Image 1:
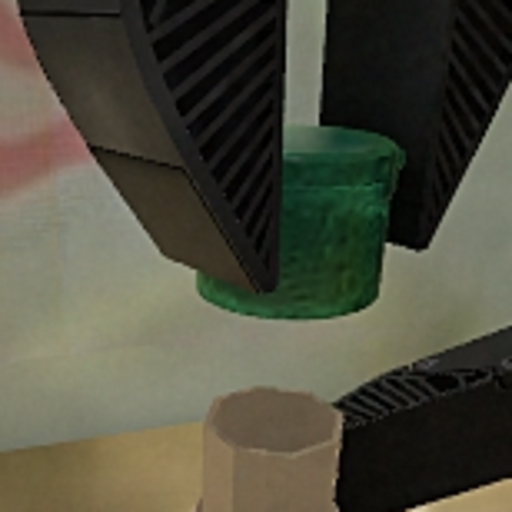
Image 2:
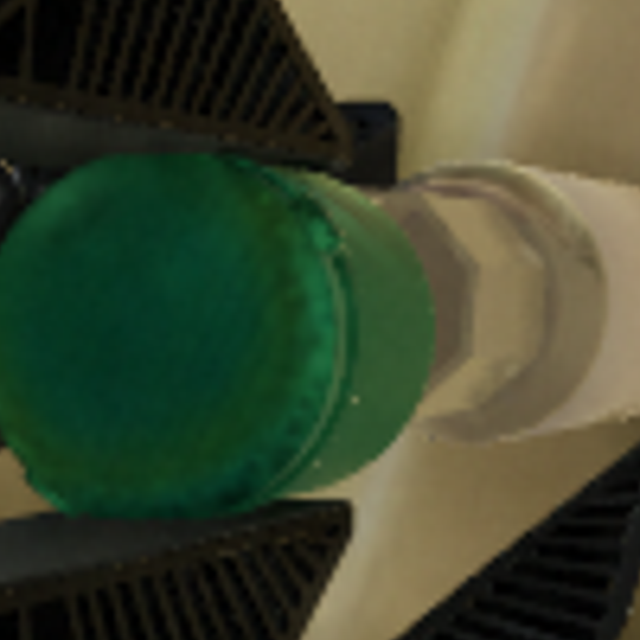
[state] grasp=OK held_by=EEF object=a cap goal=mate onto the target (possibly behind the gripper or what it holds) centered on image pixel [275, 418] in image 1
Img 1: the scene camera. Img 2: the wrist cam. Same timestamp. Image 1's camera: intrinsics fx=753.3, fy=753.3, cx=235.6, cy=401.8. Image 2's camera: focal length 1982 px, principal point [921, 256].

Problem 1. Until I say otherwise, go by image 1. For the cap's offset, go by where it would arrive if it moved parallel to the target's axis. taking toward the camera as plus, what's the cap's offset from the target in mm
-4 mm

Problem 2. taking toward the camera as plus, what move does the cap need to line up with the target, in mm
+4 mm
